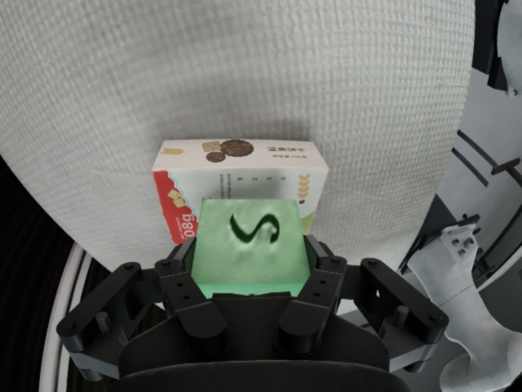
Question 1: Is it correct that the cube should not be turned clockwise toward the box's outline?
No
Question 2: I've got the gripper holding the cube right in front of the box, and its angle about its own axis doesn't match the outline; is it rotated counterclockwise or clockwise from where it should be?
It's rotated 2° counterclockwise from where it should be.
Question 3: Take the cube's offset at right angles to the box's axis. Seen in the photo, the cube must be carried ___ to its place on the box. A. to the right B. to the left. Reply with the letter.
B
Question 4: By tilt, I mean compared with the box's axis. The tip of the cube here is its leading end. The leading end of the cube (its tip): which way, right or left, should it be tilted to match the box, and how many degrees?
Left, 5°
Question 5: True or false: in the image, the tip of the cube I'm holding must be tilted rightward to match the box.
False
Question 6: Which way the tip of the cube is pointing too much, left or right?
It points too much to the right.
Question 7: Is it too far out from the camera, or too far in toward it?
Too far in toward the camera, 5.2 mm.
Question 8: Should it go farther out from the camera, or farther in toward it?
Farther out from the camera, 5.2 mm.
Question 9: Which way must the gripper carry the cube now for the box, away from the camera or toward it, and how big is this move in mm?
Away from the camera, 5.2 mm.
